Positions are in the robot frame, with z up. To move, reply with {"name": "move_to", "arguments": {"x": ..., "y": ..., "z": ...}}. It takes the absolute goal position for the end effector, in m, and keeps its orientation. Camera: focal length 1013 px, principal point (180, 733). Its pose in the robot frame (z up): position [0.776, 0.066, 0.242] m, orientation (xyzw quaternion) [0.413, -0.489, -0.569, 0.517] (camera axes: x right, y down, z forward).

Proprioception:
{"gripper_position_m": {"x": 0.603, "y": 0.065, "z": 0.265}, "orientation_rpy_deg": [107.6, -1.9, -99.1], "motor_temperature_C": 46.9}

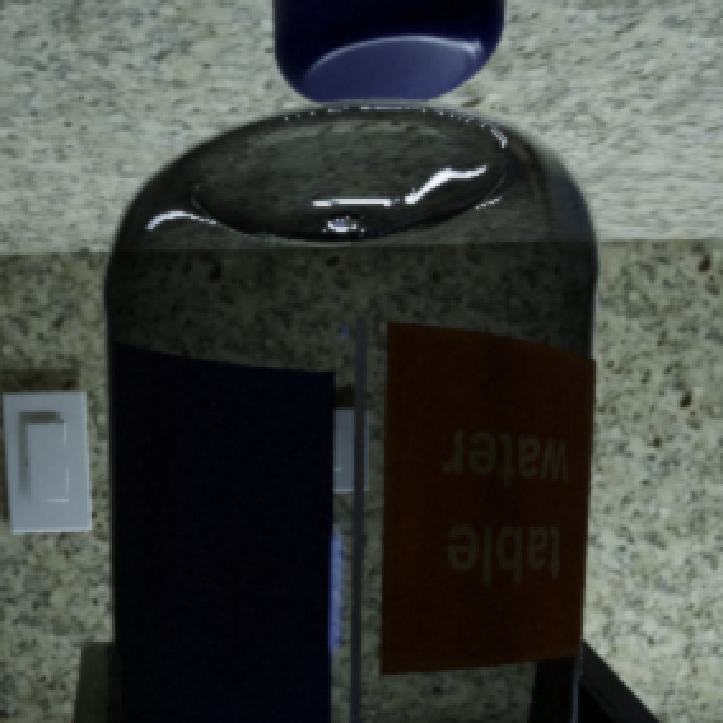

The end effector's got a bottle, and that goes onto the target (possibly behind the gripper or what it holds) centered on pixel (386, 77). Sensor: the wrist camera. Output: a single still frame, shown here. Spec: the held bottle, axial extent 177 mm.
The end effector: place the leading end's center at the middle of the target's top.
{"name": "move_to", "arguments": {"x": 0.605, "y": 0.059, "z": 0.253}}
